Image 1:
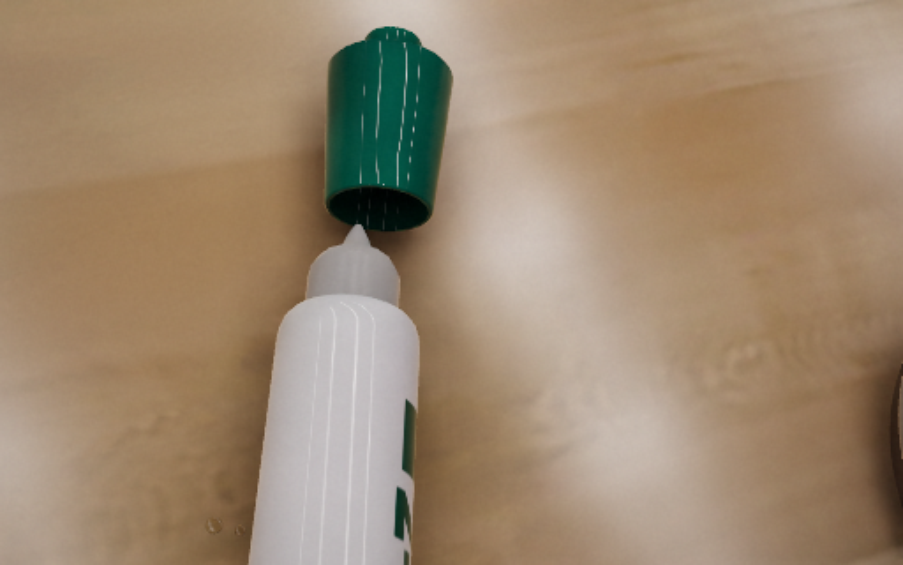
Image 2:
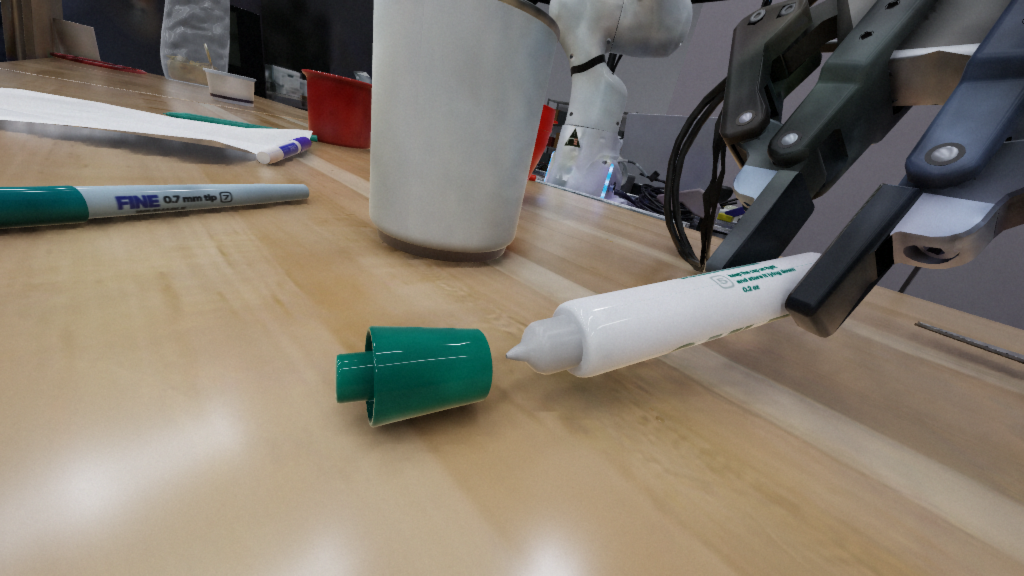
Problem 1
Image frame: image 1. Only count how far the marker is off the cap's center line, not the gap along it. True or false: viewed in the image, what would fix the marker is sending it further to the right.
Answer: True
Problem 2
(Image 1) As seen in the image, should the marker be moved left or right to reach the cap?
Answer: Right
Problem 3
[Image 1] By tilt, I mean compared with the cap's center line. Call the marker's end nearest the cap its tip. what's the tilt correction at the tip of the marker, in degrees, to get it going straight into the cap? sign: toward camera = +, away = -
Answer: +10°
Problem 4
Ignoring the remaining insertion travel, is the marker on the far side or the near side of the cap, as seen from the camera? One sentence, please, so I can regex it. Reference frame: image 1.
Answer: It is on the near side.
